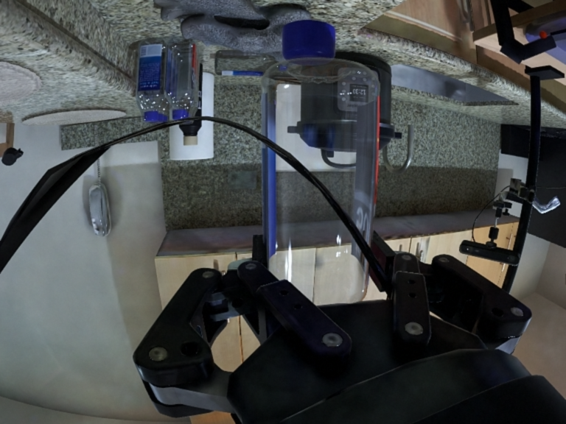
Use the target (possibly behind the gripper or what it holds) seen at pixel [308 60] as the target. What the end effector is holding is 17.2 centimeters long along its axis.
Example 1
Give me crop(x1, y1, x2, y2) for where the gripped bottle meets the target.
crop(200, 0, 430, 230)
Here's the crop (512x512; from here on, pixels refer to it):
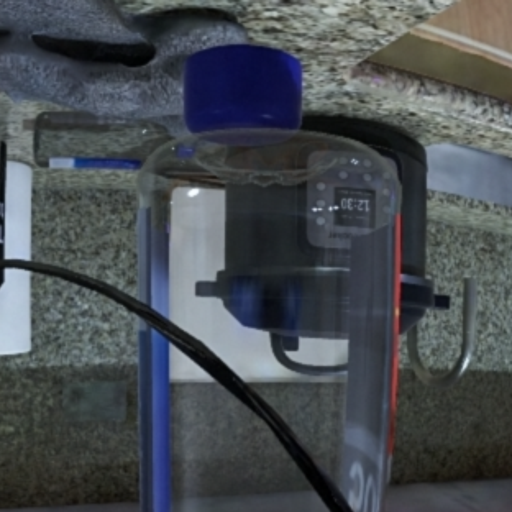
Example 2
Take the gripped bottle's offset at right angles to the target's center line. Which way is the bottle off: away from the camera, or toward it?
toward
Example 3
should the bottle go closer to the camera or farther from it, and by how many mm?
farther from the camera, 6 mm
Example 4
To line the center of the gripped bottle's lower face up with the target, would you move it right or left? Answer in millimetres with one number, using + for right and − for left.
-6
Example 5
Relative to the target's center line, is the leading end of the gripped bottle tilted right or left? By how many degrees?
left, 1 degree
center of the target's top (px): [242, 135]
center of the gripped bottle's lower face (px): [265, 152]
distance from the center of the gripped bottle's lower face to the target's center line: 8 mm
